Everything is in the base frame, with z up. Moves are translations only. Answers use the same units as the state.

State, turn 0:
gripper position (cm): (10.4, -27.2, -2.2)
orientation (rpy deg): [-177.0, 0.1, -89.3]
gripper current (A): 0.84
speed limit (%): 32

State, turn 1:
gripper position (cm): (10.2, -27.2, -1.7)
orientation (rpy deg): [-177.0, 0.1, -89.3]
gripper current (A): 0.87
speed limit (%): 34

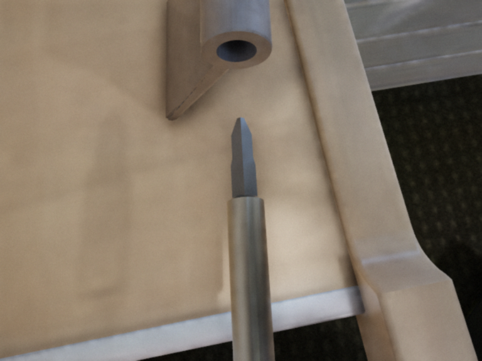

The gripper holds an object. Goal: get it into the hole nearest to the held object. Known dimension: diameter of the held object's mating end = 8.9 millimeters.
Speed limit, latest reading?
34%

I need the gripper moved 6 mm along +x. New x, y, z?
(10.8, -27.2, -1.7)
